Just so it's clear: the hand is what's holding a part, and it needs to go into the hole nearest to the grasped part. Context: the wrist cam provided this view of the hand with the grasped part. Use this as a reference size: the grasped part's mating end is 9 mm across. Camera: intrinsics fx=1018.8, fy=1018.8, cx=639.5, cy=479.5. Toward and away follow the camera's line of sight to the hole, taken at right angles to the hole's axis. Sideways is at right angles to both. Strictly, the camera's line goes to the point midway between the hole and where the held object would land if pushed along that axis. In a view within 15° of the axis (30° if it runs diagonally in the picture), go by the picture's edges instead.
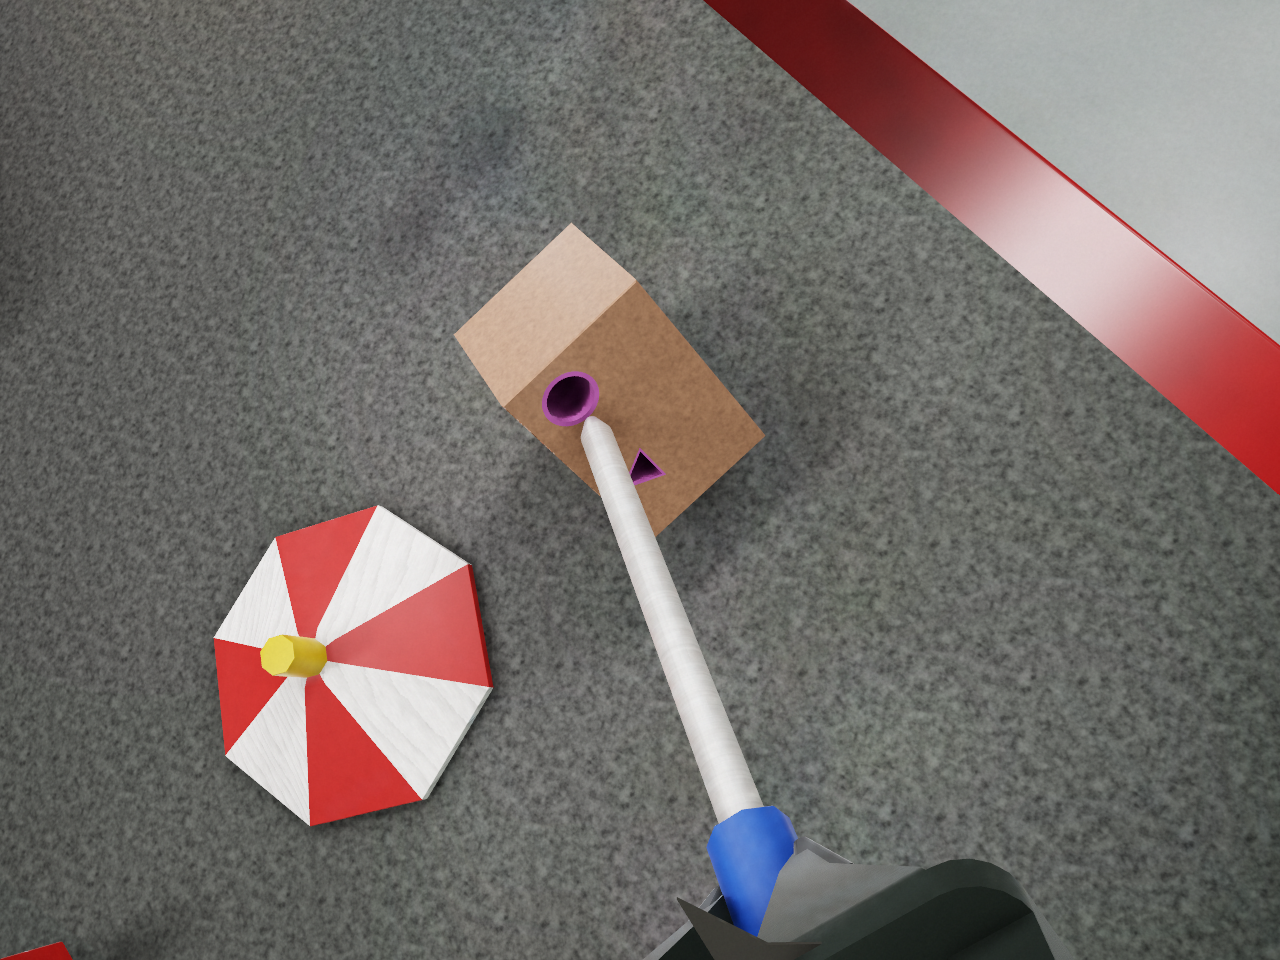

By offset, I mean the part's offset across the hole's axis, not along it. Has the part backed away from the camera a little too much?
Yes

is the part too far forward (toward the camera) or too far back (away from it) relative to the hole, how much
too far back, 8.7 mm

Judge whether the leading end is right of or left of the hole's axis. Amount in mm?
0.5 mm right

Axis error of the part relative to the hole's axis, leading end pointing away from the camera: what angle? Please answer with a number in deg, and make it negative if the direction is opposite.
-0.4

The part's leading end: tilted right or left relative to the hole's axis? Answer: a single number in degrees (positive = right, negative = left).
10.8

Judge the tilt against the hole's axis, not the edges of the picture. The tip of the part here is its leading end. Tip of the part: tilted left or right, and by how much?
Right by 10.8°
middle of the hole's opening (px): [570, 399]
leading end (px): [591, 421]
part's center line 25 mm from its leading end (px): [611, 475]
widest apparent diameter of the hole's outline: 51 px
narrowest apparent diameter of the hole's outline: 42 px
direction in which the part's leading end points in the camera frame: [-0.25, -0.61, 0.75]
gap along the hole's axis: 2.1 mm
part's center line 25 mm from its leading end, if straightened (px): [626, 465]
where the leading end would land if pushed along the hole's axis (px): [588, 418]
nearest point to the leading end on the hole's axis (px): [573, 402]
